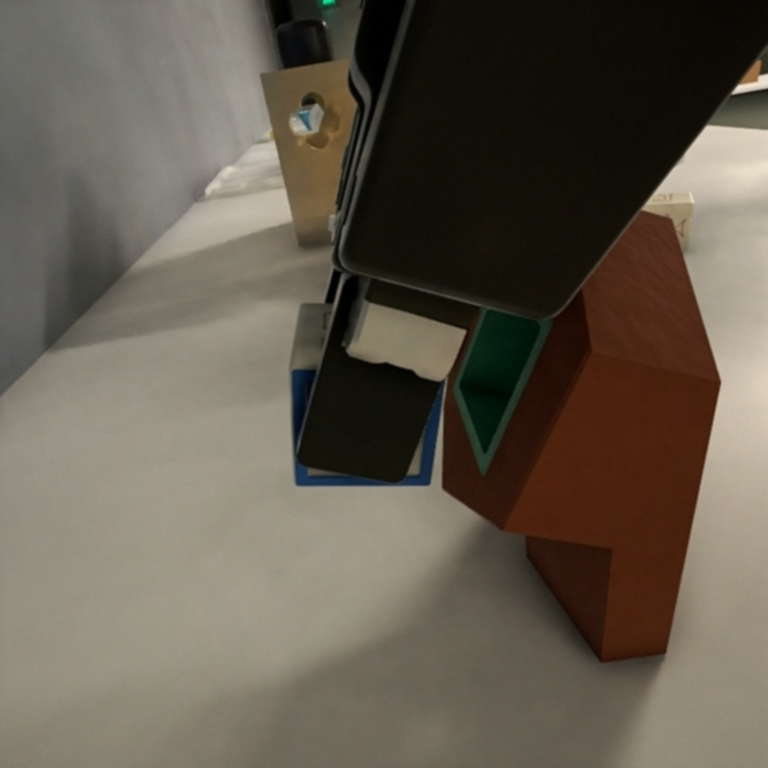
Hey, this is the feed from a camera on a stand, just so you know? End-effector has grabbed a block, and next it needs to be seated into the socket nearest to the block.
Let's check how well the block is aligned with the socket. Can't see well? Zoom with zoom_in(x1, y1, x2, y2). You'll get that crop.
zoom_in(220, 130, 690, 600)
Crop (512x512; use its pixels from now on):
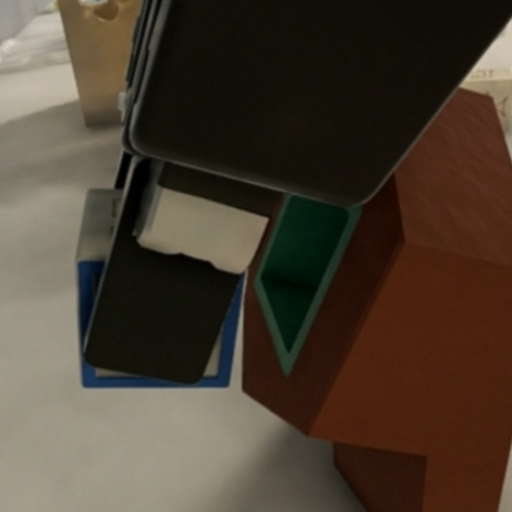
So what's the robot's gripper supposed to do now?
Swing the block's rear end 11° up in the image and 4° towards the camera, pivoting on its leading end. Turn it 3° counterclockwise, as seen from its rear end. Shift the block 9.9 mm up in the image and 2.8 mm towards the camera. Then slide it straight in.
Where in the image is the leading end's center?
(229, 286)
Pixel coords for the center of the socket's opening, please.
(297, 252)
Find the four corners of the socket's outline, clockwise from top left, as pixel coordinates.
(305, 158), (350, 215), (288, 356), (259, 277)
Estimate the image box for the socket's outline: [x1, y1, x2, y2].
[259, 158, 350, 356]
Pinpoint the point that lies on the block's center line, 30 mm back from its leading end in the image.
(83, 284)
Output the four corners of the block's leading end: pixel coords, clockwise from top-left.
(226, 190), (250, 261), (231, 390), (213, 304)
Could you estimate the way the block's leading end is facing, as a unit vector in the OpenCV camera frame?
[1.00, 0.01, 0.09]
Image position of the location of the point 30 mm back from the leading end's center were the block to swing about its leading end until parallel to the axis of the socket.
(86, 257)
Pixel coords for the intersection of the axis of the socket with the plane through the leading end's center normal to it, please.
(242, 240)
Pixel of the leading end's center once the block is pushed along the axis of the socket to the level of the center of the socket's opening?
(282, 297)
